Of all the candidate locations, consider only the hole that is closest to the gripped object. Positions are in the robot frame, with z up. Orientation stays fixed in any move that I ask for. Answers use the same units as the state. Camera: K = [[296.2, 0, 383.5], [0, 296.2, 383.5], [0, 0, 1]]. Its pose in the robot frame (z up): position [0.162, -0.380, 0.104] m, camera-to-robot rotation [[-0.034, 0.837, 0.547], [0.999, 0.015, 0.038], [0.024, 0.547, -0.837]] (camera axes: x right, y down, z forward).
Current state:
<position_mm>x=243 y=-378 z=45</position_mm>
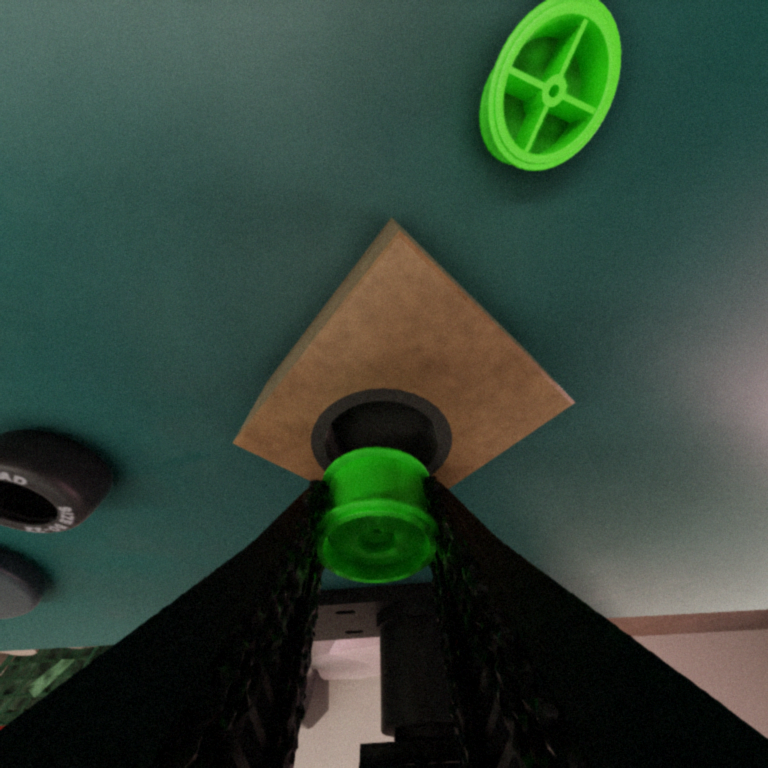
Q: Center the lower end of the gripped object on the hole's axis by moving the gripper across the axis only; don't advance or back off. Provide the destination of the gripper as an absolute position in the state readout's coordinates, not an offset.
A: x=232 y=-376 z=45
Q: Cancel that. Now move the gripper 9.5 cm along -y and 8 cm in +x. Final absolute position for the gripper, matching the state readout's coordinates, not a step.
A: x=323 y=-473 z=45
